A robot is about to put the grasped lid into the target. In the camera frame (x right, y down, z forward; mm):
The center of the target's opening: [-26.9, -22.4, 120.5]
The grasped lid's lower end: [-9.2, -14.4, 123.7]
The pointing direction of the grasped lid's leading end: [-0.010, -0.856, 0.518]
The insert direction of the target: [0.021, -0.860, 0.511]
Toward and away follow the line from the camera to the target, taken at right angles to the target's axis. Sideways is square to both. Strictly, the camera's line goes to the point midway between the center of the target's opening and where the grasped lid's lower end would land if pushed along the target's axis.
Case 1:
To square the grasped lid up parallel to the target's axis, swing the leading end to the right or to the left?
right

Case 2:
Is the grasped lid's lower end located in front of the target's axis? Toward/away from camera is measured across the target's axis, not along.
no

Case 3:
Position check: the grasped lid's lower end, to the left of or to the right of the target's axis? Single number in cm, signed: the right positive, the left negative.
1.9

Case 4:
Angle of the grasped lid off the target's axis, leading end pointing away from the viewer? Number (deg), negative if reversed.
1
